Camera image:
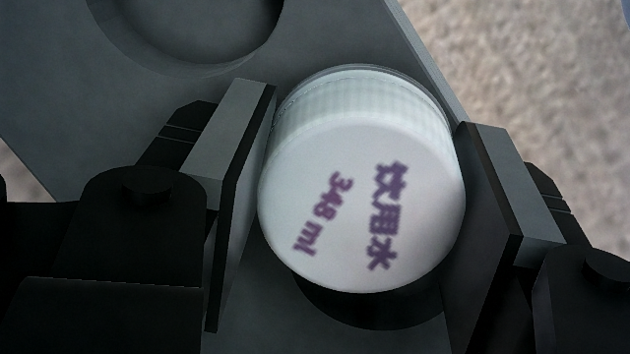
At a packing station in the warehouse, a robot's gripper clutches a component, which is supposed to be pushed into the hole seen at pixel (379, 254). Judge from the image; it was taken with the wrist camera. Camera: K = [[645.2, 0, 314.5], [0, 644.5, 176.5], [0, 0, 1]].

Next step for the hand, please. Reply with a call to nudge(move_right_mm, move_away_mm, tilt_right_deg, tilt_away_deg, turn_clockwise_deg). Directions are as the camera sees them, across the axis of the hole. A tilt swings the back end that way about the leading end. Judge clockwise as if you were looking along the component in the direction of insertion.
nudge(4.8, 21.4, -2, -5, 0)

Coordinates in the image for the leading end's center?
[358, 152]

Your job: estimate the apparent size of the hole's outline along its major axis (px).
186

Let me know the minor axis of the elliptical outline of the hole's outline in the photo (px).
161

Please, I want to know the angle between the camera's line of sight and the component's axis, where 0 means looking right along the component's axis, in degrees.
26

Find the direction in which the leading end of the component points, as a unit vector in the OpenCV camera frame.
[0.07, -0.47, 0.88]

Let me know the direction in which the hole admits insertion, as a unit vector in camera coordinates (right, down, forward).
[0.10, -0.39, 0.92]

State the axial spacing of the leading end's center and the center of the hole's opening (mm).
3.9

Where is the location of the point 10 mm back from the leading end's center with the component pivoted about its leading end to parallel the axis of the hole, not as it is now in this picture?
[355, 175]

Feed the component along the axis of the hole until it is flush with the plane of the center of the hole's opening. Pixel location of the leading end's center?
[359, 144]
